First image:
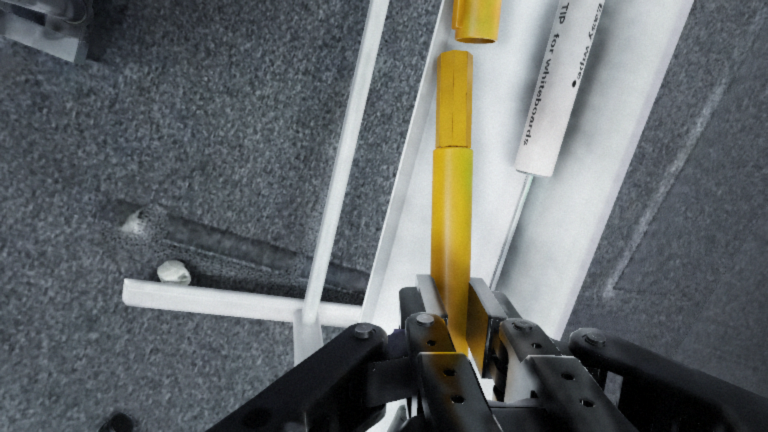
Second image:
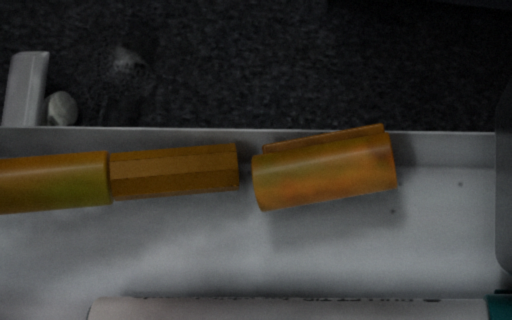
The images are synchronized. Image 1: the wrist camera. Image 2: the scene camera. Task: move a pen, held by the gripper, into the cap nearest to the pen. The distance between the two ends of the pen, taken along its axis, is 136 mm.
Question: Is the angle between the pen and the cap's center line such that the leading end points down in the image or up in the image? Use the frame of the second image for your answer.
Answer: down
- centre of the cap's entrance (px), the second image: (257, 184)
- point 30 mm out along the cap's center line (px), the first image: (466, 121)
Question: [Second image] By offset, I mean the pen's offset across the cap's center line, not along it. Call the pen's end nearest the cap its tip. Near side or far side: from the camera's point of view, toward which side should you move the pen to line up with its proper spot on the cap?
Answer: Near side
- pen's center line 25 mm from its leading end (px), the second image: (150, 174)
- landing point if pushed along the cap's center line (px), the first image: (456, 40)
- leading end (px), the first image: (455, 56)
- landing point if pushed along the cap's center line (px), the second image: (256, 163)
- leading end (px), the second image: (236, 166)
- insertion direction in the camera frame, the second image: [0.97, -0.17, -0.16]
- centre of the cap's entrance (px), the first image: (475, 40)
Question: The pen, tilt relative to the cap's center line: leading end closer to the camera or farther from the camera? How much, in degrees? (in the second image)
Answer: 15° farther
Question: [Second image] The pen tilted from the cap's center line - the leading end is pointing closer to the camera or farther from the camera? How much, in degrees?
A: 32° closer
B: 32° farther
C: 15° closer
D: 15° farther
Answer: D
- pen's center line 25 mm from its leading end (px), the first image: (453, 121)
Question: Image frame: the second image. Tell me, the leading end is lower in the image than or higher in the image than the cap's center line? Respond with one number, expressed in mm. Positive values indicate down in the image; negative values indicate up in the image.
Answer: -6
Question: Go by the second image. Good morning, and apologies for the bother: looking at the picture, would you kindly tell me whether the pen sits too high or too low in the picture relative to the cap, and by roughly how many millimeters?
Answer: Too high, by 6 mm
